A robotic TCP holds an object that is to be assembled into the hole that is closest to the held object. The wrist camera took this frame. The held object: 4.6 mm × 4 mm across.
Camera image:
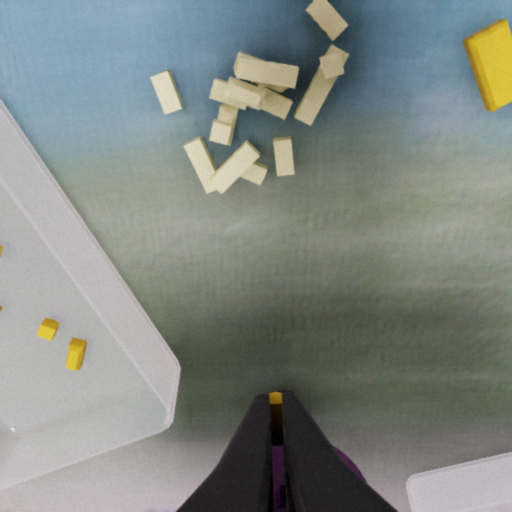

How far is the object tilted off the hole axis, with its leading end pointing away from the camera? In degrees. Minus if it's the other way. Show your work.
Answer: Leading end at [277, 437]
10 mm back along its center line: [275, 403]
If it were straight, that would be at [275, 404]
The difference has a component of 0.7 px away from the camera
At about 3.25 px/mm, that's 0.7 / 3.25 = 0.2 mm
Its back end leans asin(0.2 / 10) = 1° that way, so its leading end points towards the camera
Answer: -1
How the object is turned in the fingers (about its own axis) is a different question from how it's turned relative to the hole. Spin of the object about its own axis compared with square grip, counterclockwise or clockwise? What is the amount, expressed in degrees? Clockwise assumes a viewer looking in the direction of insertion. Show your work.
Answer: Across its leading end, its midline runs from [268, 438] to [285, 437]
Square in the fingers, that would run from [268, 438] to [285, 437]
So it's rolled about 0°
Answer: 0°
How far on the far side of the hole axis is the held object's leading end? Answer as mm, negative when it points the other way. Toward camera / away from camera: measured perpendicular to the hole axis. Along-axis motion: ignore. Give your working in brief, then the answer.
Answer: Leading end at [277, 437], hole at [287, 496]
Gap along the axis ≈ 13.1 mm
Pushed straight in, it lands at [278, 477]
Its miss has a component of 18.9 px away from the camera
Scale that way ≈ 3.68 px/mm
Offset = 18.9 / 3.68 = 5.1 mm
Answer: +5.1
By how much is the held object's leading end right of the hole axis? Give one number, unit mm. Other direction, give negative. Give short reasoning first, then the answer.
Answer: Leading end at [277, 437], hole at [287, 496]
Gap along the axis ≈ 13.1 mm
Pushed straight in, it lands at [278, 477]
Its miss has a component of 7.9 px left
Scale that way ≈ 4.24 px/mm
Offset = 7.9 / 4.24 = 1.9 mm
Answer: -1.9
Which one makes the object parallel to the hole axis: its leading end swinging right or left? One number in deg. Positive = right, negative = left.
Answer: 0
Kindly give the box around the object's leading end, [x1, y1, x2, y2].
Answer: [268, 430, 286, 446]
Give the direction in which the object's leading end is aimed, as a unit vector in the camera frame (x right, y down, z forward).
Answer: [0.05, 0.90, 0.42]
